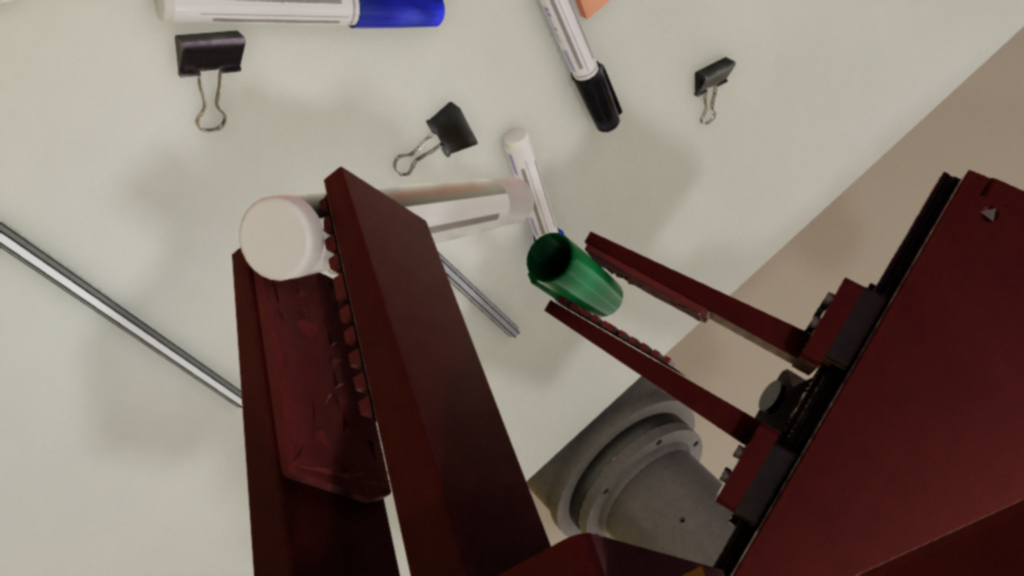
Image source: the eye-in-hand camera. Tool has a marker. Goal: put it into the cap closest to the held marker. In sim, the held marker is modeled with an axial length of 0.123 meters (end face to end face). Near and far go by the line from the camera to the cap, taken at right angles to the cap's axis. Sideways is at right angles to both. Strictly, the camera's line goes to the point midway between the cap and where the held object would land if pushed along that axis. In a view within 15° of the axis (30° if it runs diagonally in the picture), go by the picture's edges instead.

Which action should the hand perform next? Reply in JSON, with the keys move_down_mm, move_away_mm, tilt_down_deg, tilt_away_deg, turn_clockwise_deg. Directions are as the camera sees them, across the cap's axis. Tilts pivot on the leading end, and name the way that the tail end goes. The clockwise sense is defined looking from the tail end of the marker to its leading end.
{"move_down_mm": 6.7, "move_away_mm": -10.0, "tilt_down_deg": -14, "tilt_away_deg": 24, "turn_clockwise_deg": 0}
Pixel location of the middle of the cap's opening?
(549, 257)
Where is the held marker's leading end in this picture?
(513, 200)
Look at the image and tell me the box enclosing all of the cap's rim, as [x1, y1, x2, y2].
[529, 234, 571, 279]
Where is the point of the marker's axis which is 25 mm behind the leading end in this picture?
(484, 205)
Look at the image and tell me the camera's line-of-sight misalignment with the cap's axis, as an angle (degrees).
33
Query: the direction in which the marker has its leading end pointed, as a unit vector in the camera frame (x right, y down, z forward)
[0.31, -0.15, 0.94]
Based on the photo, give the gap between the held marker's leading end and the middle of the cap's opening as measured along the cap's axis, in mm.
18.7
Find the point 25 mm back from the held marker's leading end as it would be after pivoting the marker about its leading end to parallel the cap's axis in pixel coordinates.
(468, 164)
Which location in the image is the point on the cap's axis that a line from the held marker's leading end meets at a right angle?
(521, 236)
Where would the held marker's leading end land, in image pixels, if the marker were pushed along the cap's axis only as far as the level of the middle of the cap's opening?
(541, 223)
